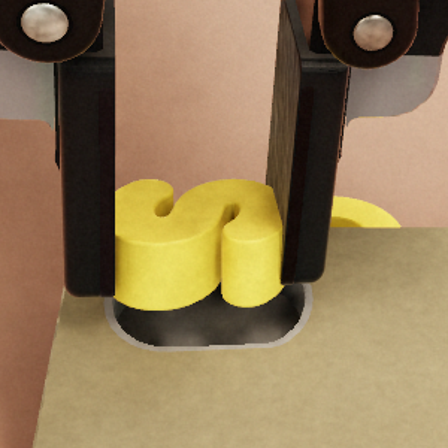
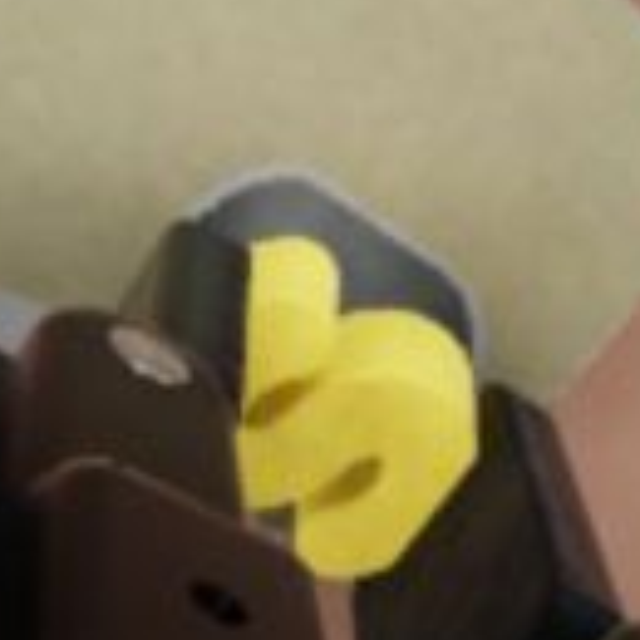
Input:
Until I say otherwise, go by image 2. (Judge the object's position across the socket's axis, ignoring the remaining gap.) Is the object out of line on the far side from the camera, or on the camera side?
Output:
On the far side from the camera, 3 mm.
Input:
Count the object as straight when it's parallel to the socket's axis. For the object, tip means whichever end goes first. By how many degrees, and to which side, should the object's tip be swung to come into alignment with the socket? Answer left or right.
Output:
5 degrees, left
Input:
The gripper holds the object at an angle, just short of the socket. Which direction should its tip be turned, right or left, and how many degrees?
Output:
Left, 5 degrees
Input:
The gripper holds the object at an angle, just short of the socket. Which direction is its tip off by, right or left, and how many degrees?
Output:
Right, 5 degrees
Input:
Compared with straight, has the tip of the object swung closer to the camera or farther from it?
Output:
closer
